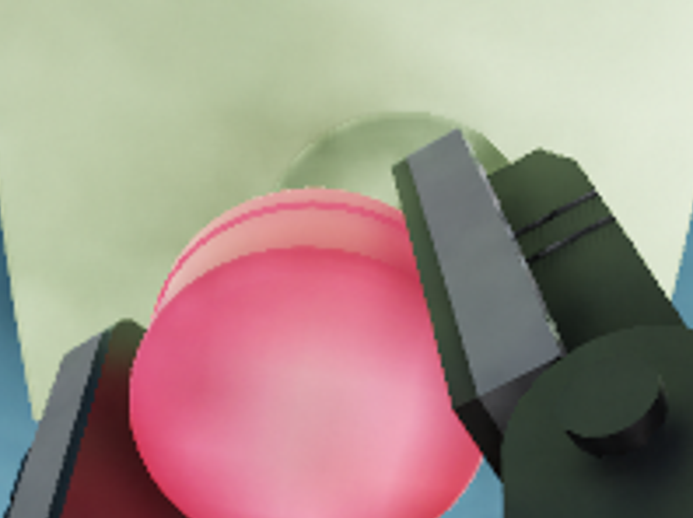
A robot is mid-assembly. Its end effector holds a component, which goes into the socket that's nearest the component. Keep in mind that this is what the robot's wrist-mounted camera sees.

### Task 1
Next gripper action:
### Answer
Tilt the component's tail end 3.5 deg right and 6.3 deg away from the camera, pivoting on its leading end. Shift the component 10 mm right and 4 mm away from the camera. Then guide it straight in.
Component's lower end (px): (317, 342)
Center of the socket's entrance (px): (399, 239)
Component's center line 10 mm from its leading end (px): (311, 396)
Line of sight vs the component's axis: 27.2 deg
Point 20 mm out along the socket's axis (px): (419, 327)
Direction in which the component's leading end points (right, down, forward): [0.07, -0.48, 0.87]
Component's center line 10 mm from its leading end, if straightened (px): (320, 406)
